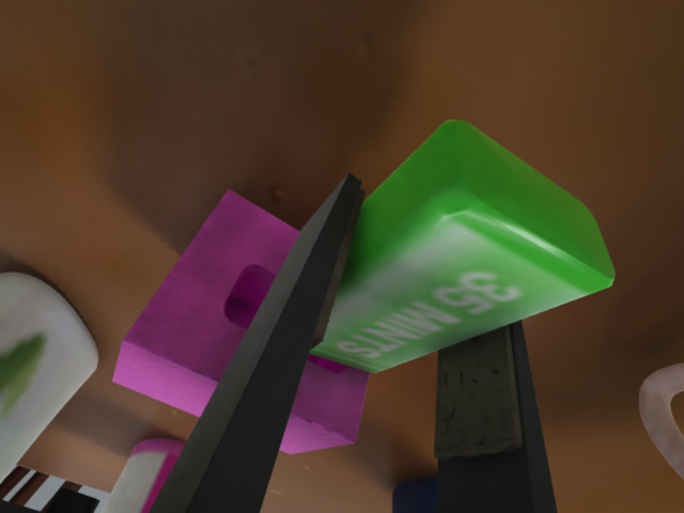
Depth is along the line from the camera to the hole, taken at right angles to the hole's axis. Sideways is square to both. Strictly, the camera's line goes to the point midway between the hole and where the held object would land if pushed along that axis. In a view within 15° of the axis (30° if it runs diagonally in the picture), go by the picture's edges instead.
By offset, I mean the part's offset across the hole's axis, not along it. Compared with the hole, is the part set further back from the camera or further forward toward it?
Further back

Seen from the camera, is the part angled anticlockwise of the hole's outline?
Yes

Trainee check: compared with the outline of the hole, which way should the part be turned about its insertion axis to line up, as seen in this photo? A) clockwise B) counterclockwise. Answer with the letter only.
A

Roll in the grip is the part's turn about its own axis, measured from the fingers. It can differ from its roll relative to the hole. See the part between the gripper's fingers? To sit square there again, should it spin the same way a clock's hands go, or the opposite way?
It should spin the same way as a clock's hands, by 10°.

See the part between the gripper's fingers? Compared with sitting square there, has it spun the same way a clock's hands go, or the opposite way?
It has spun the opposite way to a clock's hands, by 10°.

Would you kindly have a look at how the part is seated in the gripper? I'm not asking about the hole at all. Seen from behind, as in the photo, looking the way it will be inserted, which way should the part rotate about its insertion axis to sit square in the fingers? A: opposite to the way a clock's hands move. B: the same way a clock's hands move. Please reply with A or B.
B

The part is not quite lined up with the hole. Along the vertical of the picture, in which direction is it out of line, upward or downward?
Downward
